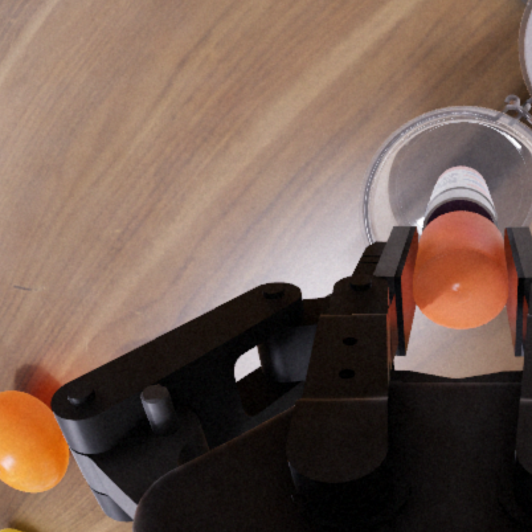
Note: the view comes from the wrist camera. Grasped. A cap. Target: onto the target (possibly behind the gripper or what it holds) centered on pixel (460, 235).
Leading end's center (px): (461, 250)
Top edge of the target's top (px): (460, 196)
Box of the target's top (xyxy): [421, 196, 499, 271]
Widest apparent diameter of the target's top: 78 px
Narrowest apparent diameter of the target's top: 75 px
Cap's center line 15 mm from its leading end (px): (461, 274)
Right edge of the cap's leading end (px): (504, 250)
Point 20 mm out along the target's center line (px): (460, 250)
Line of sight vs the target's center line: 13°
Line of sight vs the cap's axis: 27°
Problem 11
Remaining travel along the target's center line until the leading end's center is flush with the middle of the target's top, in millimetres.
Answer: Hard to tell from nearly end-on: probably 0 to 16 mm. A look from the side would settle it.
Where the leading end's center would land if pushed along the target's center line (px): (461, 246)
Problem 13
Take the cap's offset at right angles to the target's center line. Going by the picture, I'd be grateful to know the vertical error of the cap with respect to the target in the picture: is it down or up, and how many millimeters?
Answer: Down, 3.9 mm
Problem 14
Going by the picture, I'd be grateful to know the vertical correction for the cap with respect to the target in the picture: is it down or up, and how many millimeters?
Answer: Up, 3.9 mm
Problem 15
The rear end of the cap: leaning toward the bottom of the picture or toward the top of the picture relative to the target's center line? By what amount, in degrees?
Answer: 13° down
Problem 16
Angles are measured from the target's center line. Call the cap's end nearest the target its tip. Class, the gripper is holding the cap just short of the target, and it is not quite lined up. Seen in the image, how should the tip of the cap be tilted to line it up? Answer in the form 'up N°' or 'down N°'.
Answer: down 13°
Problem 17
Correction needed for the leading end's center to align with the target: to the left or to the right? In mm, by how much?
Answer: 0.4 mm left
